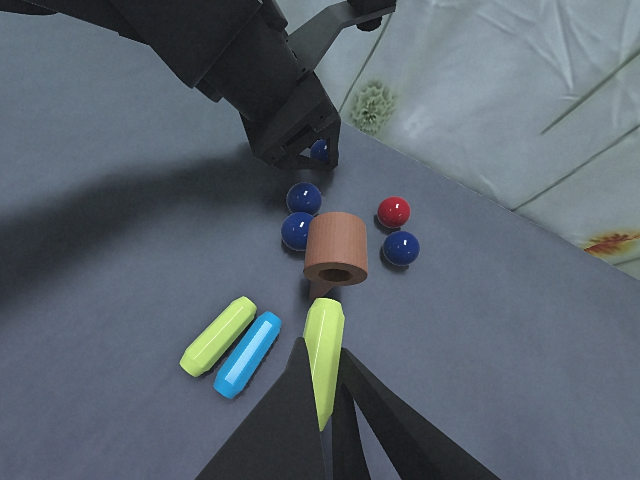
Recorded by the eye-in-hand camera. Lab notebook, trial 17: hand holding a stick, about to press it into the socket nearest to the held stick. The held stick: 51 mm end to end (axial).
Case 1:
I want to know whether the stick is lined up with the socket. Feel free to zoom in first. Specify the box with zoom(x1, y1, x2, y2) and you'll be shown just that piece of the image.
zoom(240, 230, 410, 400)
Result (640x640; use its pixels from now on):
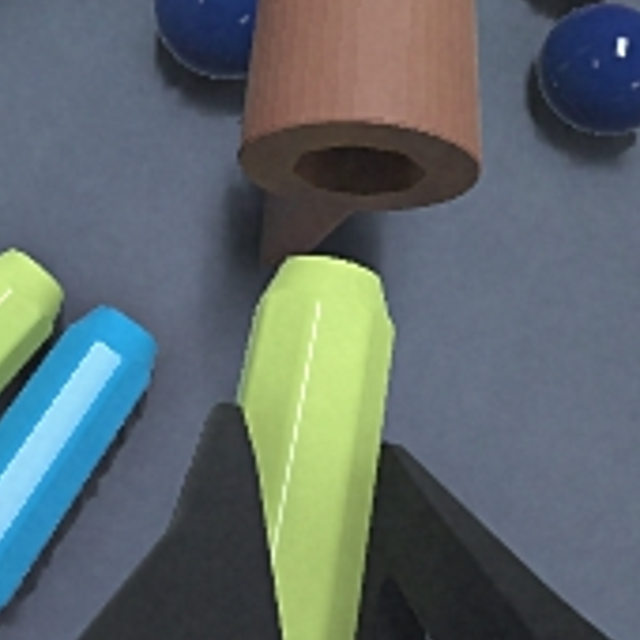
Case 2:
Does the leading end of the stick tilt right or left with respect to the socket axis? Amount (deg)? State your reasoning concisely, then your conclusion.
Leading end at [332, 270]
30 mm back along its center line: [290, 513]
If it were straight, that would be at [318, 517]
The difference has a component of 28.3 px left
At about 8.19 px/mm, that's 28.3 / 8.19 = 3.5 mm
Its rear end leans asin(3.5 / 30) = 7° that way, so its leading end points right
=> right, 7°
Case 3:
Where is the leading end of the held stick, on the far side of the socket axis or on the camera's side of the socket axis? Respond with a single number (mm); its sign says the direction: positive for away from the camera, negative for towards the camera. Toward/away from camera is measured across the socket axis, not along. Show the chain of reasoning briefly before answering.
Leading end at [332, 270], socket at [358, 172]
Gap along the axis ≈ 16.0 mm
Pushed straight in, it lands at [338, 164]
Its miss has a component of 6.7 px towards the camera
Scale that way ≈ 2.44 px/mm
Offset = 6.7 / 2.44 = 2.7 mm
=> -2.7
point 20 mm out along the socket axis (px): [352, 305]
